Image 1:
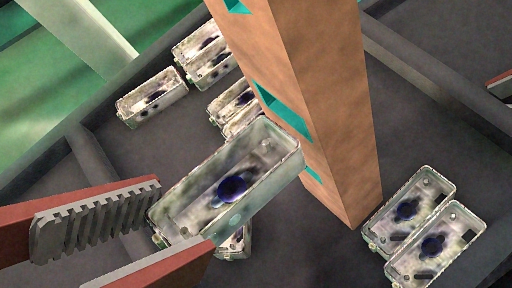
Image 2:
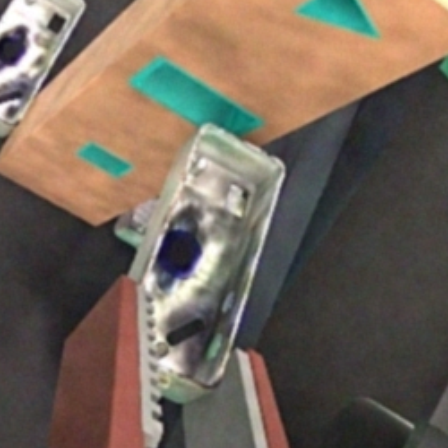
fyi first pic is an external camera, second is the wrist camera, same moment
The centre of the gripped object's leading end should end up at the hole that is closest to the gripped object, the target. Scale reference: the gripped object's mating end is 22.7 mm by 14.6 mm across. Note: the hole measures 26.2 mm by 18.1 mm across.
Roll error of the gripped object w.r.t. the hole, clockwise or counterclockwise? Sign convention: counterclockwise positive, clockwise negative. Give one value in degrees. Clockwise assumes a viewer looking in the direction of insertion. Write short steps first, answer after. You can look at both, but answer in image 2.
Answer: Across its leading end, its midline runs from (198, 130) to (270, 168)
Matched to the hole, that would run from (200, 128) to (268, 169)
So it's rolled about 5° counterclockwise
=> 5
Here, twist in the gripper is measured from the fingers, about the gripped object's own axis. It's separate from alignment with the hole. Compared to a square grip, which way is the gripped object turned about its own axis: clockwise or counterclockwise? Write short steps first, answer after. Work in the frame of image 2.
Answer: Across its leading end, its midline runs from (198, 130) to (270, 168)
Square in the fingers, that would run from (201, 127) to (267, 170)
So it's rolled about 9° counterclockwise
=> Counterclockwise
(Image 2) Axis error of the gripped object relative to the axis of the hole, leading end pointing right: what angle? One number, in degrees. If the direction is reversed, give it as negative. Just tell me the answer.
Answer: -3
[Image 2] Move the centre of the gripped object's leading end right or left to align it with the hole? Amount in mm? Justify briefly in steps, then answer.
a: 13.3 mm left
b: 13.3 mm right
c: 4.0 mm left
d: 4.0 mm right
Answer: Leading end at (235, 149), hole at (195, 102)
Gap along the axis ≈ 7.5 mm
Pushed straight in, it lands at (246, 123)
Its miss has a component of 55.2 px right
Scale that way ≈ 4.15 px/mm
Offset = 55.2 / 4.15 = 13.3 mm
=> a
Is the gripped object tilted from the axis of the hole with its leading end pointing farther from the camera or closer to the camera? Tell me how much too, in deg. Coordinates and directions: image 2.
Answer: 7 degrees farther
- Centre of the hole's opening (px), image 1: (282, 111)
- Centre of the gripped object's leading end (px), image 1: (287, 136)
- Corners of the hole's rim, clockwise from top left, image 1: (254, 82), (300, 118), (309, 140), (266, 105)
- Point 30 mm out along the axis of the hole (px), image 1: (228, 164)
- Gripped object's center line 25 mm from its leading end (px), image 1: (237, 180)
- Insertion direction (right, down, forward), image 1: [0.71, -0.69, 0.12]
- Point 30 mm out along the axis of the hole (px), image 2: (144, 210)
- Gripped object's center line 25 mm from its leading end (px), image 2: (202, 240)
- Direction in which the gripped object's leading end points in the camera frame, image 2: [0.26, -0.76, 0.60]
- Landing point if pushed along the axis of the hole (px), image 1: (301, 122)
